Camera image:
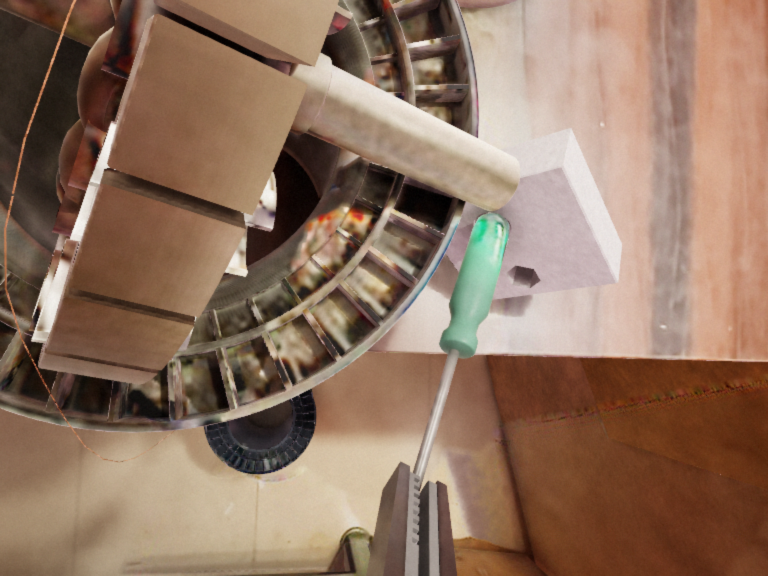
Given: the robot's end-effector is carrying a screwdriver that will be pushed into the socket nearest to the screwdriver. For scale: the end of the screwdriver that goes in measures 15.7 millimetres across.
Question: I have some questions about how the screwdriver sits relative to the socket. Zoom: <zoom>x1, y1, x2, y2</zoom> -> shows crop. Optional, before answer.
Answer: <zoom>410, 160, 610, 360</zoom>
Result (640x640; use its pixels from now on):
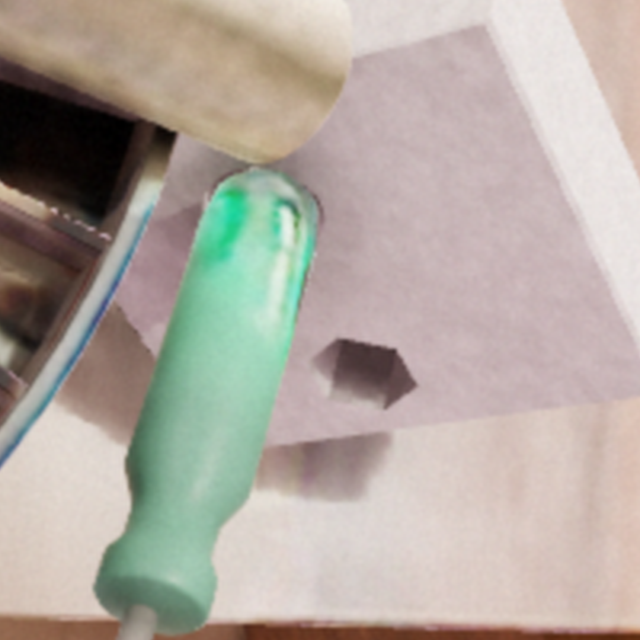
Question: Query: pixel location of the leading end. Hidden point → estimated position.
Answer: (270, 193)
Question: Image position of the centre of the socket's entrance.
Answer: (263, 213)
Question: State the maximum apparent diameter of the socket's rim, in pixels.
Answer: 124
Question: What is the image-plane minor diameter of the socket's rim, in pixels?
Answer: 86
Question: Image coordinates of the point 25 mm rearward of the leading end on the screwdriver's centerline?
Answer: (228, 337)
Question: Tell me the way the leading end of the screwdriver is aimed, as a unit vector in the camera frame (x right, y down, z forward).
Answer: [0.31, -0.80, 0.51]
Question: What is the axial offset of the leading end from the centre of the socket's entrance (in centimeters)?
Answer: 0.21
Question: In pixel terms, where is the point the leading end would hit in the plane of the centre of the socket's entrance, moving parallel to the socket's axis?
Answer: (273, 183)
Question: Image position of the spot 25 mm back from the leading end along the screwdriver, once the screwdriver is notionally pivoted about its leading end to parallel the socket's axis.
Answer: (230, 327)
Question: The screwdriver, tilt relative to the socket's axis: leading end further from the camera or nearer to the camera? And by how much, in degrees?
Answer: 5° nearer
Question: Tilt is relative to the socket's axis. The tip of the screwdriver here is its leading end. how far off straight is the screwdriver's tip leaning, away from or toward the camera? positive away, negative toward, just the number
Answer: -5°
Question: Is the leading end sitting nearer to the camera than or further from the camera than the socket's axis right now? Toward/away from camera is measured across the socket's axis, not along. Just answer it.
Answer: Nearer
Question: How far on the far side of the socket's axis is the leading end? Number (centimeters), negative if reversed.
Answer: -0.61
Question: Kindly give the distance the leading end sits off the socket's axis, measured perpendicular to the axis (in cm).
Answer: 0.61
